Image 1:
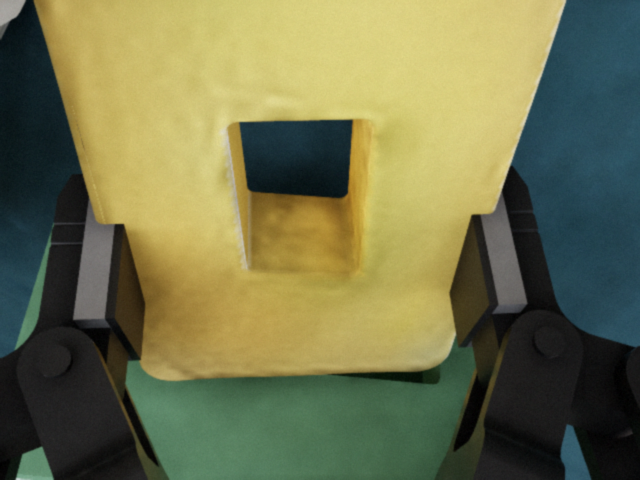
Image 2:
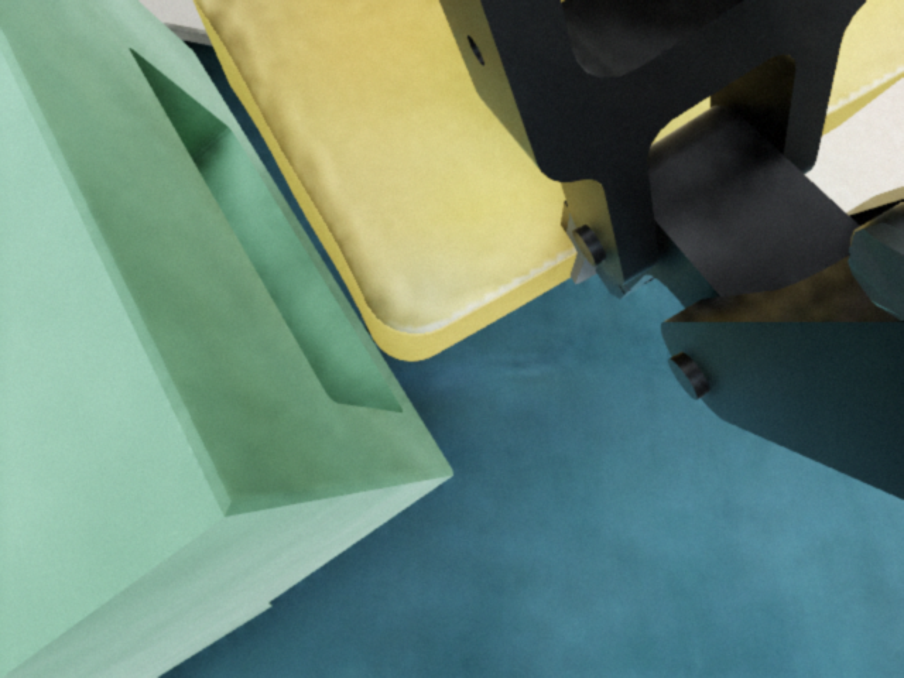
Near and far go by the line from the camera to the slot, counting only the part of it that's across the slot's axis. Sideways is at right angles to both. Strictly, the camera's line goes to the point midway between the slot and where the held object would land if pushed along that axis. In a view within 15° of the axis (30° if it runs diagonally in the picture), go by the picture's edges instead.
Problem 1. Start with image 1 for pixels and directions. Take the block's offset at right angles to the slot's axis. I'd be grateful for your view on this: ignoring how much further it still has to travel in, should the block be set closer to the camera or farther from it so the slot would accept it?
farther
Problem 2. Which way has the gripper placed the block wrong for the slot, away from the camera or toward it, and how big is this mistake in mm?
Toward the camera, 8.7 mm.
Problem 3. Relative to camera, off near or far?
Near
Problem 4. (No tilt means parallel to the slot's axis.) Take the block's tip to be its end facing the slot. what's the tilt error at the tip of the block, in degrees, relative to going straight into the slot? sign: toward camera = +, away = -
+18°
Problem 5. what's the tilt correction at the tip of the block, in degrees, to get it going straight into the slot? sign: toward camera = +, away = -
-18°
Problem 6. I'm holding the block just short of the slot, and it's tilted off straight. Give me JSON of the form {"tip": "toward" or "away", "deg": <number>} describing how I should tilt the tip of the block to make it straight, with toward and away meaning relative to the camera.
{"tip": "away", "deg": 18}
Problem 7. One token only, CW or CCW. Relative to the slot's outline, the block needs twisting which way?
CW
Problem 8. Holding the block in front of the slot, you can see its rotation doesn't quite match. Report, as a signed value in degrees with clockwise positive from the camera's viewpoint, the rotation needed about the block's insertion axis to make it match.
+10 degrees
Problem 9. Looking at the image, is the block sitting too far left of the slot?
Yes
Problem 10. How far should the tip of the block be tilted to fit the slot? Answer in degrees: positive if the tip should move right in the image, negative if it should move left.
+6°
